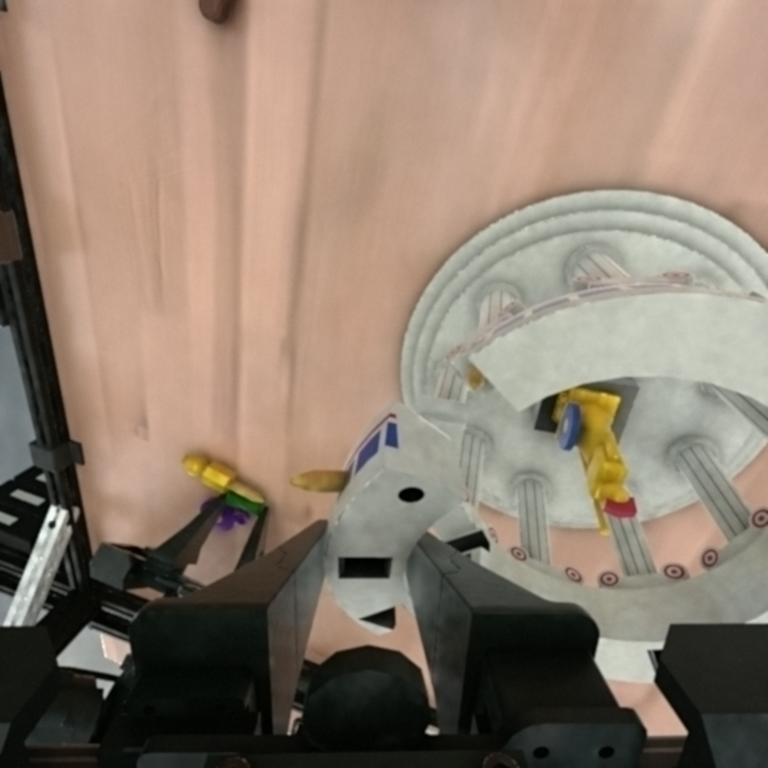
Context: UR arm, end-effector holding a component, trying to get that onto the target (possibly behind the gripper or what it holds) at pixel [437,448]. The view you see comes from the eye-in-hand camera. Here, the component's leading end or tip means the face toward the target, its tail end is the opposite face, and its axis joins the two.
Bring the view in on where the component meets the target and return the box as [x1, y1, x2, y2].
[230, 280, 630, 680]
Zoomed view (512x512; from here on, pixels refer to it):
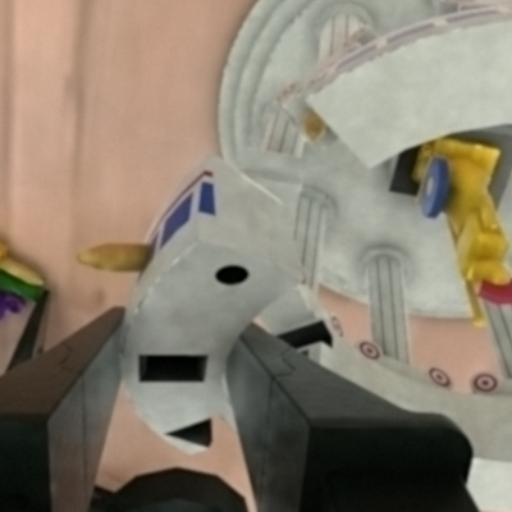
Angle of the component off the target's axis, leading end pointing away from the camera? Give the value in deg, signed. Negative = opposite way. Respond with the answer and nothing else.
-12
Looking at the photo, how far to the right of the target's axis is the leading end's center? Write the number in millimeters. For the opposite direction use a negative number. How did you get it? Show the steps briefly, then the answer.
Leading end at (199, 285), target at (265, 215)
Gap along the axis ≈ 43.7 mm
Pushed straight on, it lands at (227, 210)
Its miss has a component of 37.6 px to the left
Scale that way ≈ 2.66 px/mm
Offset = 37.6 / 2.66 = 14.1 mm
So: -14.1
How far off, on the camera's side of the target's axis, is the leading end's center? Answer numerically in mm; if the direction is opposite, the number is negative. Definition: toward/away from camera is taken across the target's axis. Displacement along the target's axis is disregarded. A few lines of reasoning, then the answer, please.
Leading end at (199, 285), target at (265, 215)
Gap along the axis ≈ 43.7 mm
Pushed straight on, it lands at (227, 210)
Its miss has a component of 7.3 px further from the camera
Scale that way ≈ 2.2 px/mm
Offset = 7.3 / 2.2 = 3.3 mm
So: -3.3
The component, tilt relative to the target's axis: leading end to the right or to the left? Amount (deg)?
18 deg left
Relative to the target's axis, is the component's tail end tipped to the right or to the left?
right
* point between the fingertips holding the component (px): (174, 317)
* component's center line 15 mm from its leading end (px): (201, 329)
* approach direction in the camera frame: [0.25, -0.41, 0.88]
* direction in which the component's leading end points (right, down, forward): [-0.03, -0.64, 0.77]
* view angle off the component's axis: 55 deg
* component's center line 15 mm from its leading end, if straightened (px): (187, 319)
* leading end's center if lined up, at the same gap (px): (245, 292)
